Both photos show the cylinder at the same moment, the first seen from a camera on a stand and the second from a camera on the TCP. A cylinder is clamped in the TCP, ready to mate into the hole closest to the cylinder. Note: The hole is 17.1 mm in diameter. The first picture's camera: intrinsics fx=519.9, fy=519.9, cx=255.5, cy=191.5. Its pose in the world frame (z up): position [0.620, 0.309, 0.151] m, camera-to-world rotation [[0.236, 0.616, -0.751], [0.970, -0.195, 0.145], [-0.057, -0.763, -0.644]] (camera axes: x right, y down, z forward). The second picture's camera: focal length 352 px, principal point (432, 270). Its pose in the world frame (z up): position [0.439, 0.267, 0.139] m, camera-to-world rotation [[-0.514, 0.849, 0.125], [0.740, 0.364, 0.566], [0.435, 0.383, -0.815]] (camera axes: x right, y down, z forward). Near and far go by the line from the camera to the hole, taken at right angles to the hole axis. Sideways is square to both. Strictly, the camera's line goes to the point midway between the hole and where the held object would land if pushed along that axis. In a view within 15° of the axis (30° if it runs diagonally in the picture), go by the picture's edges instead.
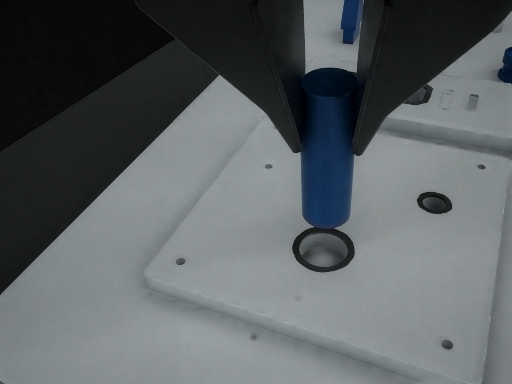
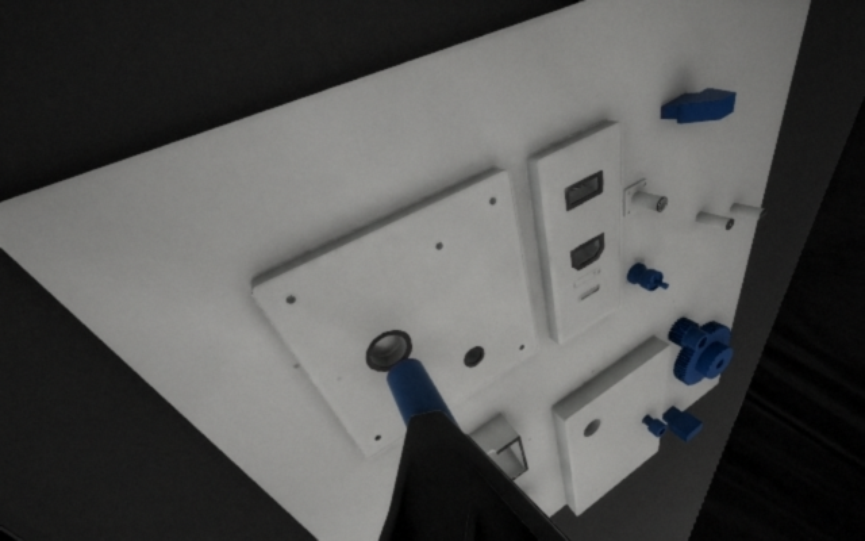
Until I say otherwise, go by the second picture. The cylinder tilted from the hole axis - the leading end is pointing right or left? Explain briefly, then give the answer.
Leading end at (405, 373)
20 mm back along its center line: (423, 409)
If it were straight, that would be at (425, 408)
The difference has a component of 2.6 px left
At about 2.82 px/mm, that's 2.6 / 2.82 = 0.9 mm
Its tail end leans asin(0.9 / 20) = 3° that way, so its leading end points right
Answer: Right
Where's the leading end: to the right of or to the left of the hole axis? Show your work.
Leading end at (405, 373), hole at (389, 351)
Gap along the axis ≈ 16.6 mm
Pushed straight in, it lands at (391, 350)
Its miss has a component of 2.2 px right
Scale that way ≈ 2.28 px/mm
Offset = 2.2 / 2.28 = 1.0 mm
Answer: Right
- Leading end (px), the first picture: (326, 212)
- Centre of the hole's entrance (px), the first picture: (323, 248)
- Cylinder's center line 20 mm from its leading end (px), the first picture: (327, 166)
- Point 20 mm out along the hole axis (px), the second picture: (406, 380)
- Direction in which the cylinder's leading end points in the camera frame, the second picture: [-0.39, -0.40, 0.83]
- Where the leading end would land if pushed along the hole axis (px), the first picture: (324, 246)
